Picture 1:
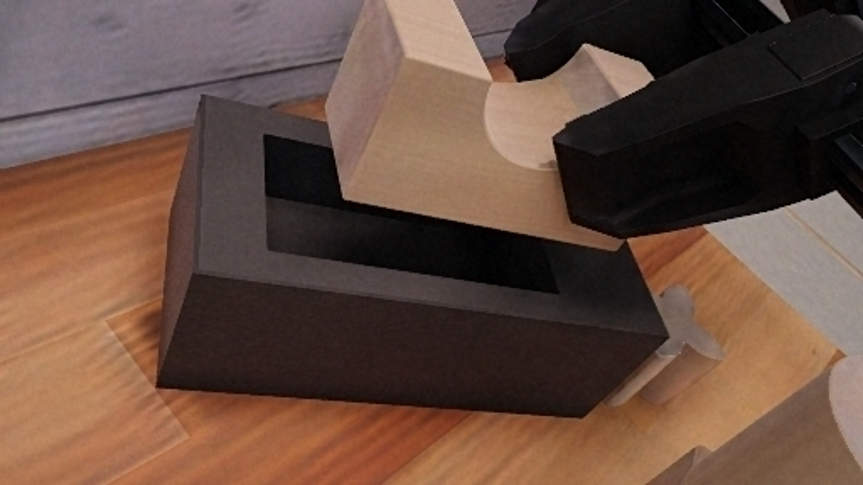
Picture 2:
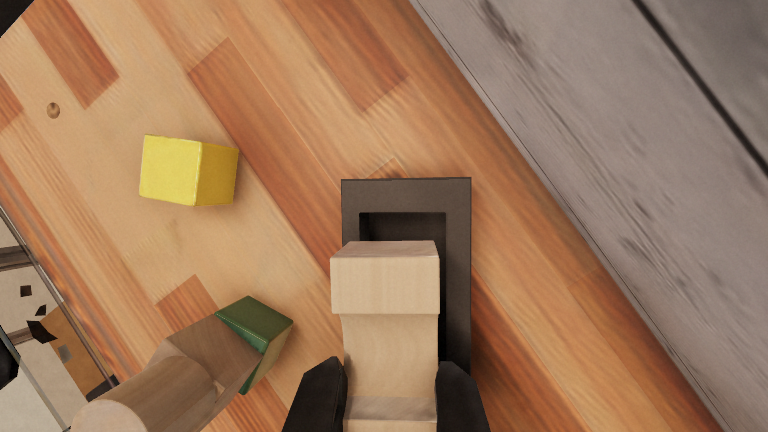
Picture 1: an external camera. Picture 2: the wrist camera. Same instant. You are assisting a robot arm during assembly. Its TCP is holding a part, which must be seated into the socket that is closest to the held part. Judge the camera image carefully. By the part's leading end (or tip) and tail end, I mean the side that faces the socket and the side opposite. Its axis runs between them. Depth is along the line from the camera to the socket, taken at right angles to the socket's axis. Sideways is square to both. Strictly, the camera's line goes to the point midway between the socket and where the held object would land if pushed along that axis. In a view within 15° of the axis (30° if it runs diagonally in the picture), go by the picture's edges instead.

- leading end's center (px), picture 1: (472, 181)
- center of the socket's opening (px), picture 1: (414, 215)
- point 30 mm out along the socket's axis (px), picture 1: (476, 107)
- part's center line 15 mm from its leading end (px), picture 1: (506, 122)
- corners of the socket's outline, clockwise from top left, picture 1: (263, 133), (523, 189), (560, 294), (267, 250)
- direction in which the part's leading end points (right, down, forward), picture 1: [-0.40, 0.71, 0.58]
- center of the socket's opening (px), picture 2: (402, 296)
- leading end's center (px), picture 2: (393, 327)
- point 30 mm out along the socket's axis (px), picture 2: (389, 324)
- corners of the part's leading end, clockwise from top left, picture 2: (349, 241), (434, 240), (436, 411), (354, 409)
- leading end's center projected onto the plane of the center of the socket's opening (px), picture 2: (398, 314)
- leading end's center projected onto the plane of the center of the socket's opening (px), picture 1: (444, 225)

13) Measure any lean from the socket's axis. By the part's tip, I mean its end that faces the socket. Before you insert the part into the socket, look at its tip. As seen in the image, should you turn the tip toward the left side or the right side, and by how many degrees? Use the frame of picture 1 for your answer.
The left side, 2 degrees

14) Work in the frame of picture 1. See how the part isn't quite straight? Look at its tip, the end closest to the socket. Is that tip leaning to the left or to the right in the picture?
Right

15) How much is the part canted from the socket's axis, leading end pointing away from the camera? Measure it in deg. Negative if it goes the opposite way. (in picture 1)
-5
